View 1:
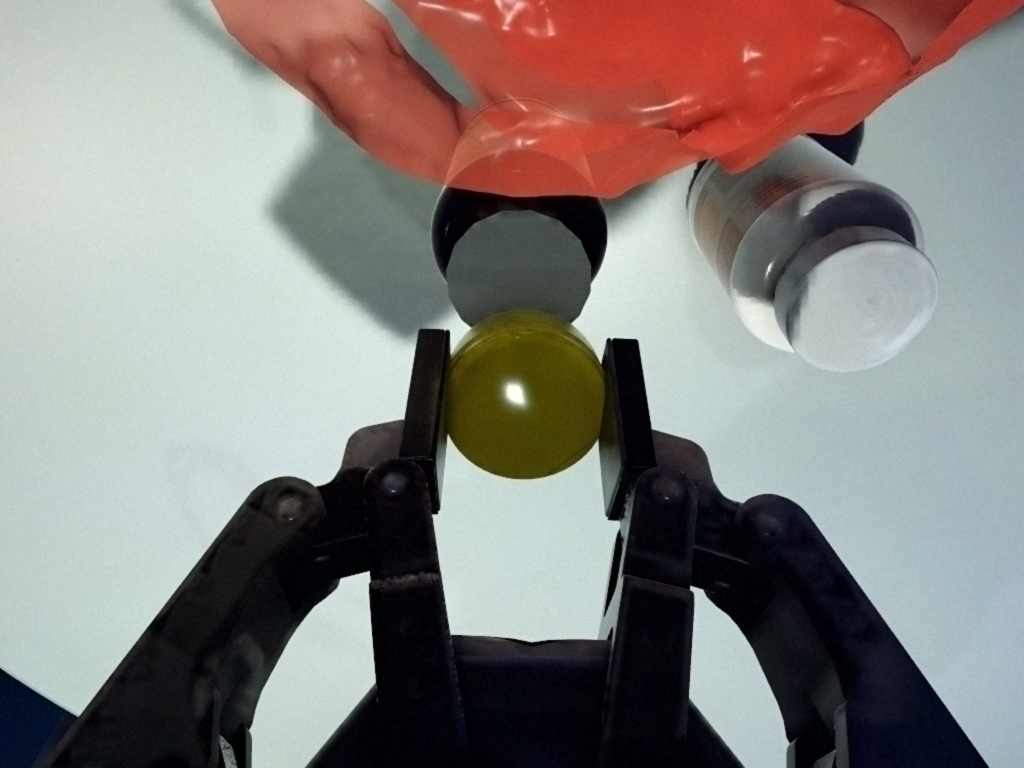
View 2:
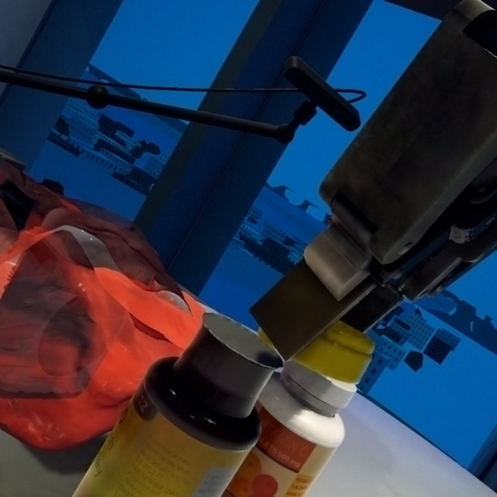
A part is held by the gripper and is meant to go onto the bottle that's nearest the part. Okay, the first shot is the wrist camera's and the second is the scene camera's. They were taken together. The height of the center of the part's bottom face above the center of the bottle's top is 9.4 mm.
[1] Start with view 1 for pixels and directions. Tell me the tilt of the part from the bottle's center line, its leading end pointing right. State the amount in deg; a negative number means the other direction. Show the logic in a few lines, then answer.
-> Leading end at (523, 383)
10 mm back along its center line: (524, 401)
If it were straight, that would be at (523, 406)
The difference has a component of 1.0 px right
At about 4.15 px/mm, that's 1.0 / 4.15 = 0.2 mm
Its tail end leans asin(0.2 / 10) = 1° that way, so its leading end points left
So: -1
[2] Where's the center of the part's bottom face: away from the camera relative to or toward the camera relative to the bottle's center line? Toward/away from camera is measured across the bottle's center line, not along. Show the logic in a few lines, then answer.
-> View 1: leading end at (523, 383), bottle at (518, 281)
View 2: leading end at (307, 356), bottle at (242, 339)
Let g be the gap along the axis, d the offset away from view 1's camera, and s the offset to the right in view 1
s ≈ 1.0 mm
In view 1 it looks 25.7 mm out along the axis: 0.41 g + 0.91 d - 0.01 s = 25.7
In view 2 it looks 7.2 mm out along the axis: 0.97 g - 0.09 d + 0.24 s = 7.2
Solving: g = 9.4 mm, d = 24.0 mm
So: away
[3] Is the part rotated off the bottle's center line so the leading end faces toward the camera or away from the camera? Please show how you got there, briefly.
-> If it were straight, the part would be seen about 33° from end-on
It's seen about 25° from end-on
Its tail end leans 33 - 25 = 8° toward the camera, so its leading end points away from the camera
So: away
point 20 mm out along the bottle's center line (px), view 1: (518, 318)
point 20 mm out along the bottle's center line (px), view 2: (270, 294)
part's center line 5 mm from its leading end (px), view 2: (313, 343)
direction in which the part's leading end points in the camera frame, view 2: [-0.42, 0.91, 0.03]
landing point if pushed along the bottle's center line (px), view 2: (293, 377)
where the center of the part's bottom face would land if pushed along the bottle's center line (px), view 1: (523, 364)
